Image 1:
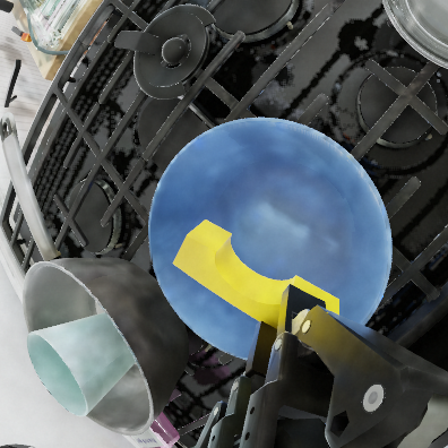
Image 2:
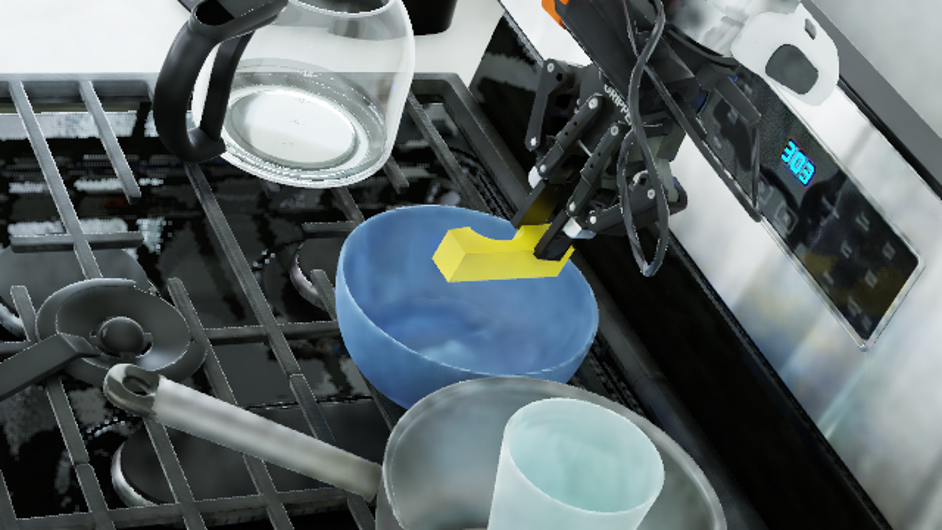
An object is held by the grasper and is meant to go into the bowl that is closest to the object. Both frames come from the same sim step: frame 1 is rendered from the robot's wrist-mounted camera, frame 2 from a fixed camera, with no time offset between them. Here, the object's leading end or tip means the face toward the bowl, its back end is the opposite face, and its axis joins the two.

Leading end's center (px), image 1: (263, 273)
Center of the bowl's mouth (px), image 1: (254, 252)
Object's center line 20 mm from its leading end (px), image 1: (254, 292)
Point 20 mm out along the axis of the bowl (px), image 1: (242, 261)
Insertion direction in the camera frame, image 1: [0.26, -0.02, 0.97]
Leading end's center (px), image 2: (494, 266)
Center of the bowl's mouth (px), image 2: (470, 286)
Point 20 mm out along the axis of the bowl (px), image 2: (478, 262)
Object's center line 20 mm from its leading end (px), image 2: (508, 243)
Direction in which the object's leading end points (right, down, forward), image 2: [-0.43, 0.72, 0.55]
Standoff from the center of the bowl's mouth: 15 mm
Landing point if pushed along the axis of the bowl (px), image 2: (488, 284)
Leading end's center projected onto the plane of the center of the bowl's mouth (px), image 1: (270, 266)
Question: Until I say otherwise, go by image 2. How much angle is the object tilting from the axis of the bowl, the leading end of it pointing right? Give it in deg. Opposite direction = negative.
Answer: -11
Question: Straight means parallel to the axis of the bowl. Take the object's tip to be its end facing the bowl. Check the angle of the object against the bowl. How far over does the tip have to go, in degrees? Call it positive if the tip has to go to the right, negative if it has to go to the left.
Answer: +11°
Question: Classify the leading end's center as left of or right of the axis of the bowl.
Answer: Right
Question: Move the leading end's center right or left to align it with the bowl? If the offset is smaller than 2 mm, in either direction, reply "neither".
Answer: Left
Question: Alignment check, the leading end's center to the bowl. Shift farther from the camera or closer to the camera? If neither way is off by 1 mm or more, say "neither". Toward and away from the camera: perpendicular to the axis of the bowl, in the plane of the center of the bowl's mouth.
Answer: Closer
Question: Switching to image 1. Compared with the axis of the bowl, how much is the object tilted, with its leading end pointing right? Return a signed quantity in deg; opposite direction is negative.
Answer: -4
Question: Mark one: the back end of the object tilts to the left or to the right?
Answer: right
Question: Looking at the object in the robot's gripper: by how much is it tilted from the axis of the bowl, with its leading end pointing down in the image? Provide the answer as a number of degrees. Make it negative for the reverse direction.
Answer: -10
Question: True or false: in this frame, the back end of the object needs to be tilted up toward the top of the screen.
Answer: True
